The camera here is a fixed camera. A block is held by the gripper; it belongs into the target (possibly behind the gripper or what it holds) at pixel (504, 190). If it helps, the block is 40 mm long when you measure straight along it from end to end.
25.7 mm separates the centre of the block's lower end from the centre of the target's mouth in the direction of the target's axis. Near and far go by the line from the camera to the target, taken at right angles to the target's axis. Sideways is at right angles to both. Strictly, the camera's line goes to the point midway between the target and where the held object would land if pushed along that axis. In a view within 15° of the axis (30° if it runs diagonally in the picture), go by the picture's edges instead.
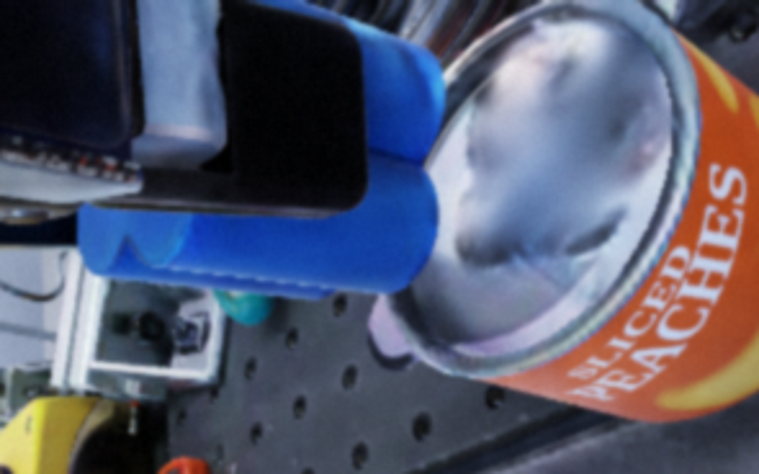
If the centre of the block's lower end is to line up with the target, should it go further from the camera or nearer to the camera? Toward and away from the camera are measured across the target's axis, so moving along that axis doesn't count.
Nearer
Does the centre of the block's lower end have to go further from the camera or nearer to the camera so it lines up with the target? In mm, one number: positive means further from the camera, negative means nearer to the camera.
-4.8
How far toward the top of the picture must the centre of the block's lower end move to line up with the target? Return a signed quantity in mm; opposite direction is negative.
8.1
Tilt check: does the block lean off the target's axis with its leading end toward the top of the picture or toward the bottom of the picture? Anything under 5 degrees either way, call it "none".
Up
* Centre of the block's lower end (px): [357, 181]
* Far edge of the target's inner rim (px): [405, 150]
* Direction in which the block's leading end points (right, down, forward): [0.82, 0.00, 0.57]
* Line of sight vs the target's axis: 44.3 degrees
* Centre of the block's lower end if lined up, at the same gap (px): [396, 139]
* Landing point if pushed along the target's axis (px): [464, 226]
